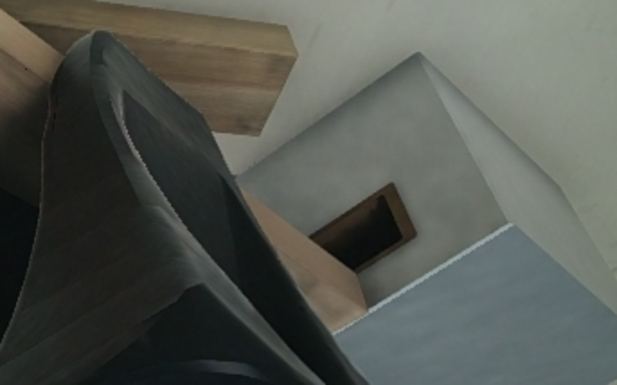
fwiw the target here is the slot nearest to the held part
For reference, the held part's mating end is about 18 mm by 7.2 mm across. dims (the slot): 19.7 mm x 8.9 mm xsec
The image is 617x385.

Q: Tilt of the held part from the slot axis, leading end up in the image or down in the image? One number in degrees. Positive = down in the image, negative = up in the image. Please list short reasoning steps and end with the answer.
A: Leading end at (313, 320)
50 mm back along its center line: (87, 169)
If it were straight, that would be at (89, 170)
The difference has a component of 0.2 px up in the image
At about 7.94 px/mm, that's 0.2 / 7.94 = 0.0 mm
Its tail end leans asin(0.0 / 50) = 0° that way
So: 0
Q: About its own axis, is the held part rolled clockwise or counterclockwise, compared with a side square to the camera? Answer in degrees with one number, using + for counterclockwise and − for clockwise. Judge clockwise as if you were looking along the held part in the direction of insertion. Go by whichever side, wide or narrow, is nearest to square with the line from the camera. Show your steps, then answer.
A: Across its leading end, its midline runs from (265, 347) to (363, 292)
Square to the camera, that would run from (280, 372) to (345, 270)
So it's rolled about 34° clockwise
So: -34
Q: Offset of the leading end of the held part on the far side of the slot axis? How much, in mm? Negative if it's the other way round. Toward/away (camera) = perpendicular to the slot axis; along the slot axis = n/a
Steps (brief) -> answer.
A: Leading end at (313, 320), slot at (339, 249)
Gap along the axis ≈ 0.7 mm
Pushed straight in, it lands at (315, 322)
Its miss has a component of 21.2 px towards the camera
Scale that way ≈ 5.25 px/mm
Offset = 21.2 / 5.25 = 4.0 mm
So: -4.0
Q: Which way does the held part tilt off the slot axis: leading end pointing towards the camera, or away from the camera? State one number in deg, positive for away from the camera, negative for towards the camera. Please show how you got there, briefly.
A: If it were straight, the held part would be seen about 41° from end-on
It's seen about 41° from end-on
Its tail end leans 41 - 41 = 0°
So: 0
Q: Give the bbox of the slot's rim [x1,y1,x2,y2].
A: [280, 193, 403, 306]
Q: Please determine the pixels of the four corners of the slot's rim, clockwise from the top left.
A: (280, 260), (383, 193), (403, 238), (296, 306)
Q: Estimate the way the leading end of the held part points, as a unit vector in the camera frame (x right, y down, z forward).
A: [0.68, 0.51, 0.53]
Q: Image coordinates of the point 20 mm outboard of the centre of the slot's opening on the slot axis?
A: (262, 192)
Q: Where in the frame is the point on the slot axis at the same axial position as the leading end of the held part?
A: (337, 248)
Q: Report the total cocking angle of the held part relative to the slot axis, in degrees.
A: 0 degrees
